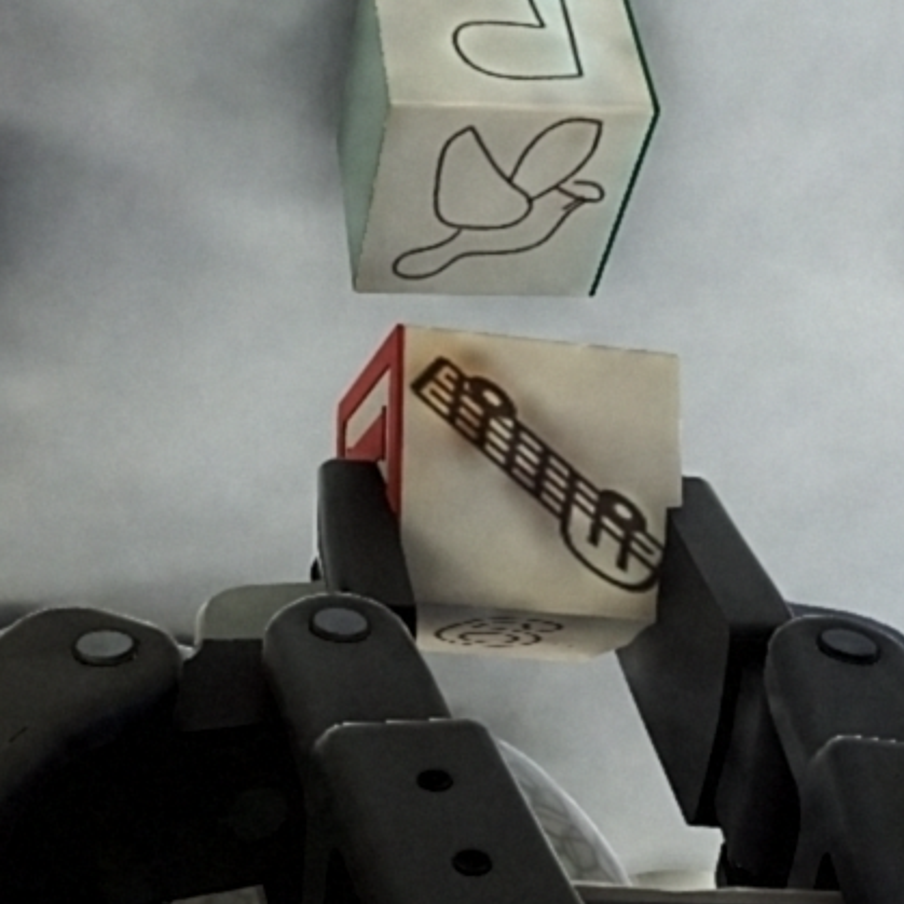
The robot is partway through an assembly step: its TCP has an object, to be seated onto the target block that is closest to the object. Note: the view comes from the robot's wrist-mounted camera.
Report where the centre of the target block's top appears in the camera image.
(498, 208)
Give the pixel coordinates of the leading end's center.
(498, 380)
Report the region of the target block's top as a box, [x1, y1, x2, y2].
[351, 100, 662, 300]
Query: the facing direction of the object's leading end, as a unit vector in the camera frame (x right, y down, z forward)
[0.05, -0.98, 0.20]
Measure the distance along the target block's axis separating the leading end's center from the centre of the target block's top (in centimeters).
2.45 cm
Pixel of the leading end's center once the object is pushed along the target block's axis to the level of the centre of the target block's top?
(468, 228)
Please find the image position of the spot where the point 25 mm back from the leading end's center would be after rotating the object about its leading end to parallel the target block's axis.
(534, 561)
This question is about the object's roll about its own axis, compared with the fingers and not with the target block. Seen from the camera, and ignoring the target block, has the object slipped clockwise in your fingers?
Yes
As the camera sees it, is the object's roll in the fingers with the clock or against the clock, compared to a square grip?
with the clock
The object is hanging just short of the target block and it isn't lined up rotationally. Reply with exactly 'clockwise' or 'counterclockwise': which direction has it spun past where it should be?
clockwise
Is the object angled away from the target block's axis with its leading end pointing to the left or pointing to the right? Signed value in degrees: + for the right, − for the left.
12
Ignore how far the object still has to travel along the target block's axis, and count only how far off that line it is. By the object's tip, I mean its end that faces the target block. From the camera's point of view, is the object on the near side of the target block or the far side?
The far side.
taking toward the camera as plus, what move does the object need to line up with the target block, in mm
+2.1 mm
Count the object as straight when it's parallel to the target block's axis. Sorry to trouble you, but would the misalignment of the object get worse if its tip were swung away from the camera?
No
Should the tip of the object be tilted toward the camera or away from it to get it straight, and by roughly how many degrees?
Away from the camera, 21°
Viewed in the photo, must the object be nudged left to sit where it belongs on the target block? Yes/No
No
